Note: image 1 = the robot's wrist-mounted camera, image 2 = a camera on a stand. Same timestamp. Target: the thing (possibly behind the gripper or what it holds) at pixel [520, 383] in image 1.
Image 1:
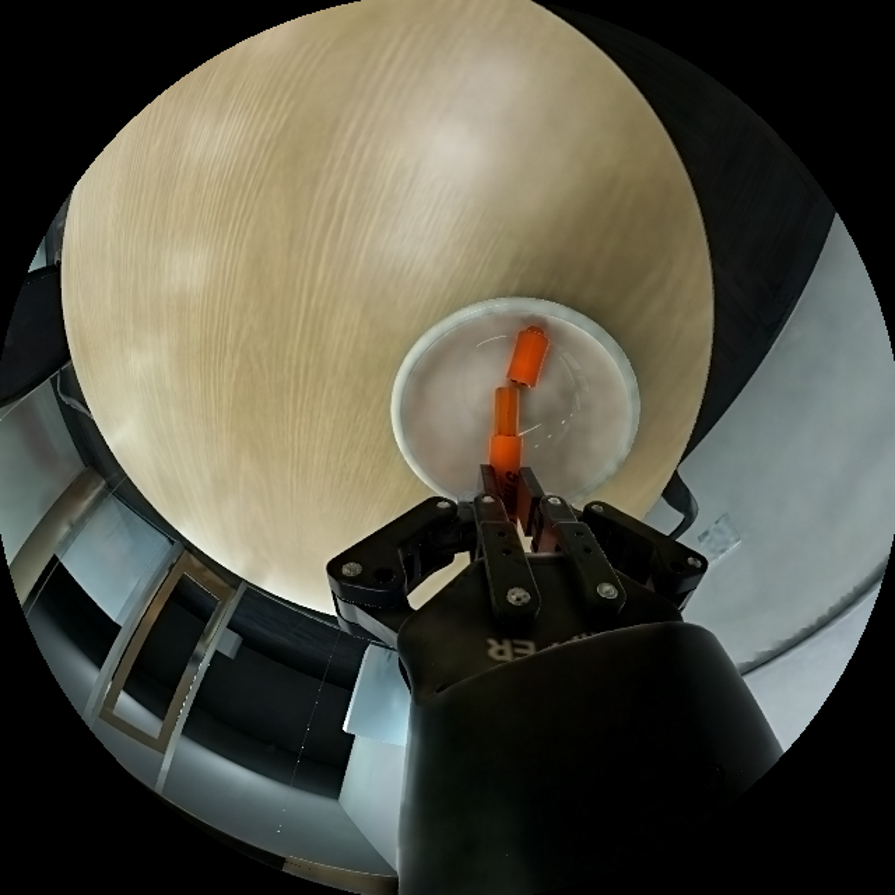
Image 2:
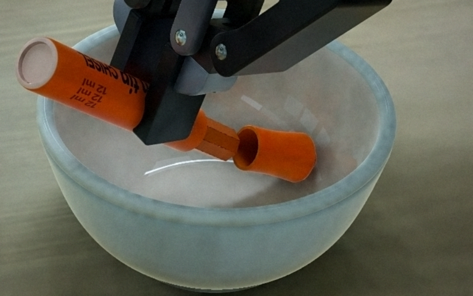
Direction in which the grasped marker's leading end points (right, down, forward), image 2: [0.51, 0.22, 0.83]
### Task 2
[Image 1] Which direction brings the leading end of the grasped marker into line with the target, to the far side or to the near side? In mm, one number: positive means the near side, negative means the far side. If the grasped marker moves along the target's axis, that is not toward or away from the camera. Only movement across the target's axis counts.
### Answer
2.0
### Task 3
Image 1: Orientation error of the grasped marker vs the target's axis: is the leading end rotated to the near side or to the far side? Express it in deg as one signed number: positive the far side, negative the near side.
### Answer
13
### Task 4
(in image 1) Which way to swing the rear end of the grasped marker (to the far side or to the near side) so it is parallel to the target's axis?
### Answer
Far side
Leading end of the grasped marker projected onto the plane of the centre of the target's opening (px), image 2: (236, 146)
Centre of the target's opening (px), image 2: (245, 147)
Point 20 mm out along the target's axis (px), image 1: (509, 417)
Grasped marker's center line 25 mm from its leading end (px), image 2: (189, 129)
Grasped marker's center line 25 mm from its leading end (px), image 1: (506, 433)
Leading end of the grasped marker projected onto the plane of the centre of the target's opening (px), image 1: (510, 380)
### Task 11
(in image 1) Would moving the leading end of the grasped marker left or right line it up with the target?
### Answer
Right
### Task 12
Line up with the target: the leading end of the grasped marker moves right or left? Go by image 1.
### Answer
Right
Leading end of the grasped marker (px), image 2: (224, 144)
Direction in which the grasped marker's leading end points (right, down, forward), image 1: [0.06, -1.00, 0.06]
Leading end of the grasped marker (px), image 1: (507, 389)
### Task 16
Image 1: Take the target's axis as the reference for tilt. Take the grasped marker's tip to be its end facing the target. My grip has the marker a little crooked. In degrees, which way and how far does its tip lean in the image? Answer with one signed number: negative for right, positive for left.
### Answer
15°
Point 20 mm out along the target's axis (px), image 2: (204, 140)
